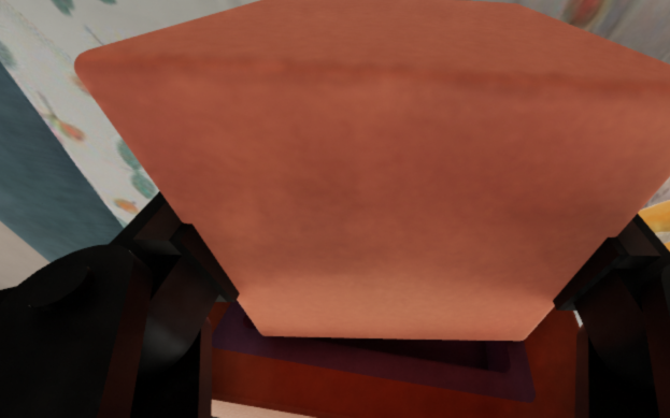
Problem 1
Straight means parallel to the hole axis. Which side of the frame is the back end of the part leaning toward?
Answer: Left
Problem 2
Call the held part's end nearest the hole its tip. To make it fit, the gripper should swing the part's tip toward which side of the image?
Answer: Left
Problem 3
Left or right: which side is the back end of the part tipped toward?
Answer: Left
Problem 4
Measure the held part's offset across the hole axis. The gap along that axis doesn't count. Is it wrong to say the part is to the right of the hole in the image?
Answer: No
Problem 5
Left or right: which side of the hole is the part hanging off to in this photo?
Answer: right
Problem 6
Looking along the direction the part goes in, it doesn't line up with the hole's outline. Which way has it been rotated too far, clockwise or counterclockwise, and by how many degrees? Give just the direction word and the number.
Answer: counterclockwise 6
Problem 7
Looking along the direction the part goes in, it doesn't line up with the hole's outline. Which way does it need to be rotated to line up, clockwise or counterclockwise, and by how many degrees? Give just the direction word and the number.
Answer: clockwise 6
